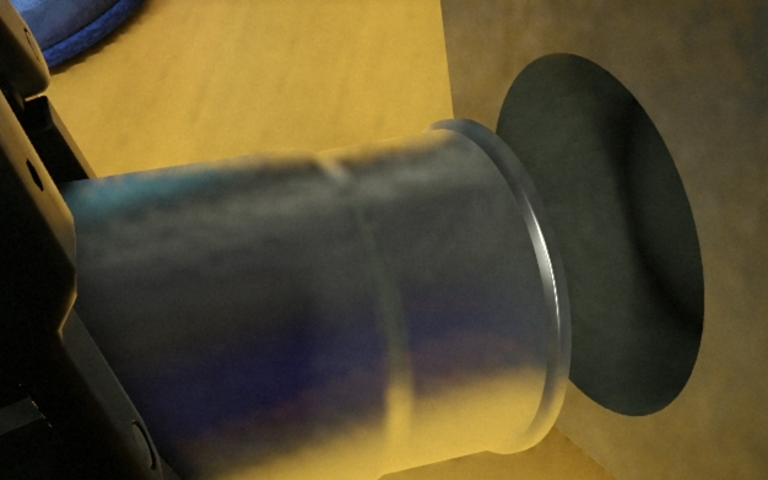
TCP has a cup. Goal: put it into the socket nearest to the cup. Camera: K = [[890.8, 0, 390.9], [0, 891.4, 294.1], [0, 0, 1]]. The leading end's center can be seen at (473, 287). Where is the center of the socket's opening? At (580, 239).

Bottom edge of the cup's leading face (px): (510, 451)
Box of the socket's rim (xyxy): [492, 52, 704, 415]
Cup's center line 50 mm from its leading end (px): (185, 347)
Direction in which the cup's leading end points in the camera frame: [0.91, -0.19, 0.37]
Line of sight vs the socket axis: 60.6°
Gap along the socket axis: 14.3 mm
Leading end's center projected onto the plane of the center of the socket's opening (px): (545, 265)
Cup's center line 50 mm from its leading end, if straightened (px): (188, 371)
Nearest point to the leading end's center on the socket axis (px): (502, 262)

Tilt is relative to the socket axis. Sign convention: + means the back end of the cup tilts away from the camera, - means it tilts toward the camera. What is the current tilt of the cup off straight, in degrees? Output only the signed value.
-4.9

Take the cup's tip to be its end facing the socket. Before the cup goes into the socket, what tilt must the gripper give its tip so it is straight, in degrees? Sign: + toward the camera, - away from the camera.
+4.9°

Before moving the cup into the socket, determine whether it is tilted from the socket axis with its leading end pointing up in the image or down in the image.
Down

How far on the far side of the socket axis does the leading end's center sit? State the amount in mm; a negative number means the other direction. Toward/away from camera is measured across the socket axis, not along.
14.4

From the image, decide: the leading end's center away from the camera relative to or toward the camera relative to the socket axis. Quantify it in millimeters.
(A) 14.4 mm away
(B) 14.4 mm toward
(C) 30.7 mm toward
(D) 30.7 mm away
A

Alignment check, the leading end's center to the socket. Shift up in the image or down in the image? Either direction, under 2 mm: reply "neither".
Up
